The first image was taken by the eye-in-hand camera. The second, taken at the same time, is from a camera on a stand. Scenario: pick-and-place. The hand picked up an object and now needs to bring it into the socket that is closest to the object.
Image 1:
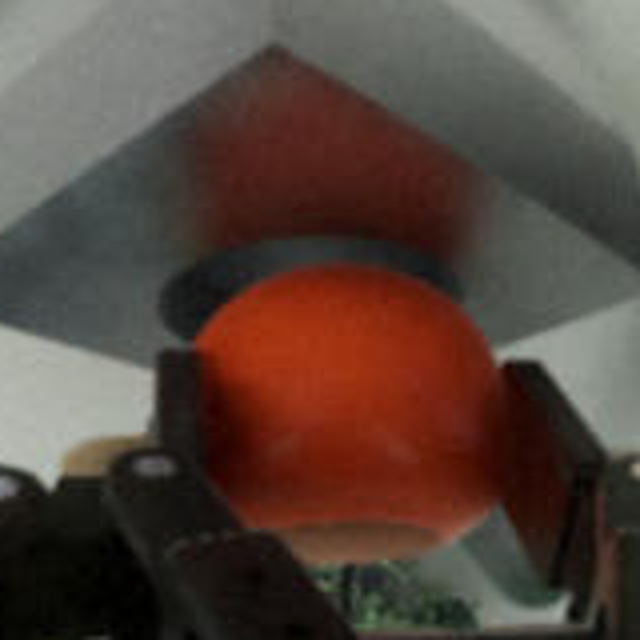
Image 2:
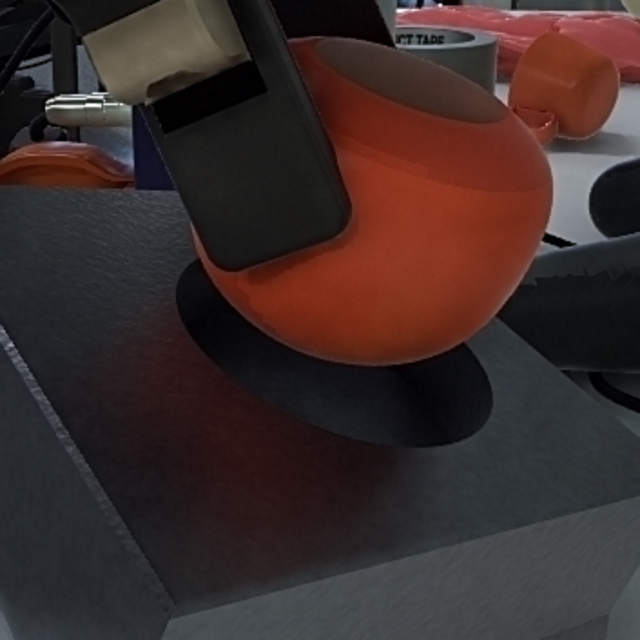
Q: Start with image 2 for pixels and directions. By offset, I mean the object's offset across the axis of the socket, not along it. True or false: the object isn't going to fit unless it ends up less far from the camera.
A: True
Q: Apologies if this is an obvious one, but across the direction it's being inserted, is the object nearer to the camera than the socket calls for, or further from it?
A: further
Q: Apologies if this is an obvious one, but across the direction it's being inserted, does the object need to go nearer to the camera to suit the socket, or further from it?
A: nearer
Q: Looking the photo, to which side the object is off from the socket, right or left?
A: Left
